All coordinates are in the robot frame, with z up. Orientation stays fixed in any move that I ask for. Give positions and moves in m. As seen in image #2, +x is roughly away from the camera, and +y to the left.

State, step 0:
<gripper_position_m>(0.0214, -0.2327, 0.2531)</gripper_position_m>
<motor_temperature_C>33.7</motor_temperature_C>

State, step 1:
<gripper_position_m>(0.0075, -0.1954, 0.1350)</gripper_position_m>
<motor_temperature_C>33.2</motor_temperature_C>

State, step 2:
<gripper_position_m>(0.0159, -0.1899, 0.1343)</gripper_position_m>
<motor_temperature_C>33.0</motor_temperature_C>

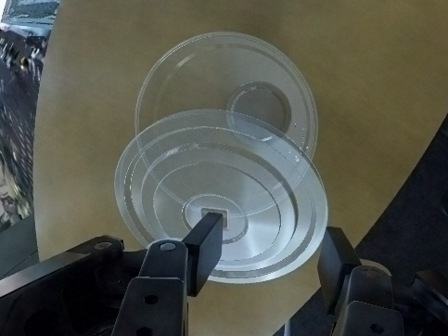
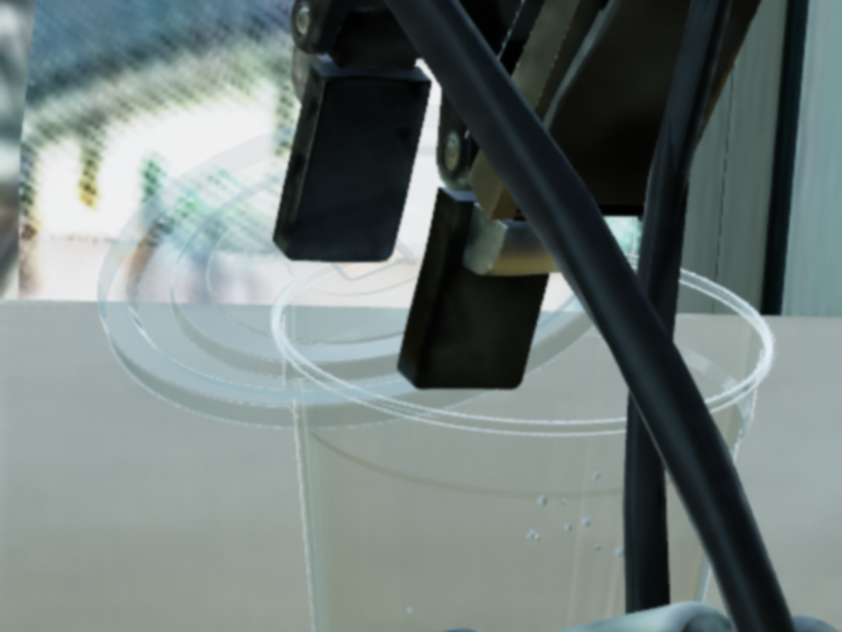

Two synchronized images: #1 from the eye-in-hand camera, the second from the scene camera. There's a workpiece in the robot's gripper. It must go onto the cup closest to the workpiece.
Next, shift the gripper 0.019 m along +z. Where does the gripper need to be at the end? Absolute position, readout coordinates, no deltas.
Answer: (0.0159, -0.1899, 0.1533)

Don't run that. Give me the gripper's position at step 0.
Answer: (0.0214, -0.2327, 0.2531)

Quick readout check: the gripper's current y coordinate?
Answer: -0.1899 m
